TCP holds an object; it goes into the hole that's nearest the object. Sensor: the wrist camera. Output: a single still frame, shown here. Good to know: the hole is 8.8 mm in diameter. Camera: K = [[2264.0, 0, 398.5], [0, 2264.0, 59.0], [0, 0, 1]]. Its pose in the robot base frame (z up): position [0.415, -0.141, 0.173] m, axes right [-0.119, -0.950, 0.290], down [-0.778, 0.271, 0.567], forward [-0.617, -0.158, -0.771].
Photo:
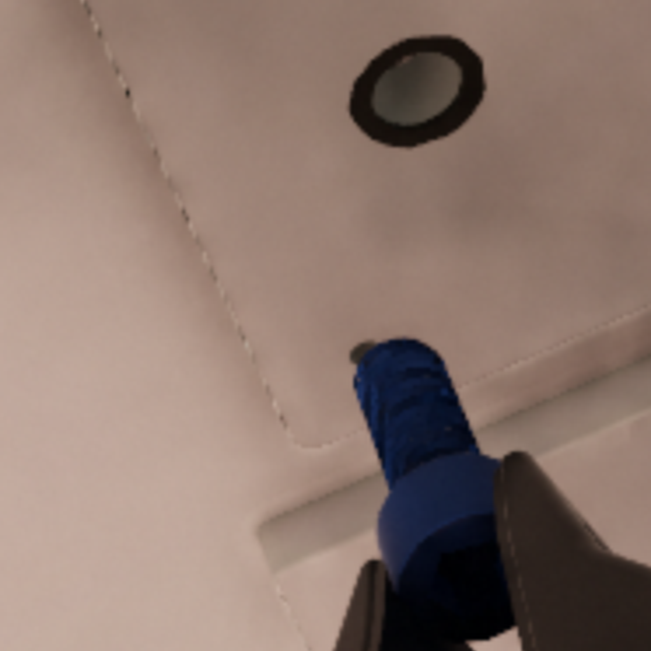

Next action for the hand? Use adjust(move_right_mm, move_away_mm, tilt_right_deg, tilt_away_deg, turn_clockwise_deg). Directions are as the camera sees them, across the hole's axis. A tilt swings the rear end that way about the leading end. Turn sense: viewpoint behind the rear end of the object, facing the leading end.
adjust(12.4, -12.7, 1, 10, 0)
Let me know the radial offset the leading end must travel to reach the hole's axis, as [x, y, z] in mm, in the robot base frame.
[14.9, -9.6, 0.0]
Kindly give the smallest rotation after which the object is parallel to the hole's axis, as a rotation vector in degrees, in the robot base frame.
[3, -10, 0]
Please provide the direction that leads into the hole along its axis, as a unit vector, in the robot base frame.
[0.00, 0.00, -1.00]
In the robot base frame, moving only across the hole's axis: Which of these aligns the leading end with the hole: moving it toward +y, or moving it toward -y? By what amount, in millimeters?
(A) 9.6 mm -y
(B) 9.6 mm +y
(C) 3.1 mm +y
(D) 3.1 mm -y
A
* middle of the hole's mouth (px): [418, 91]
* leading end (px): [399, 375]
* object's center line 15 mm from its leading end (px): [439, 477]
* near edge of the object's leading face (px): [382, 341]
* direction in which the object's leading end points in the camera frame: [-0.22, -0.44, 0.87]
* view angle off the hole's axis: 41 deg
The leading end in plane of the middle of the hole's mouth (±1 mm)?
no
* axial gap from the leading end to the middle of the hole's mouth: 19.2 mm
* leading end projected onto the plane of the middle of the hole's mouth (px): [341, 239]
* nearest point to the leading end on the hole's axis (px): [484, 221]
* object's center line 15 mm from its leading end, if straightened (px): [451, 496]
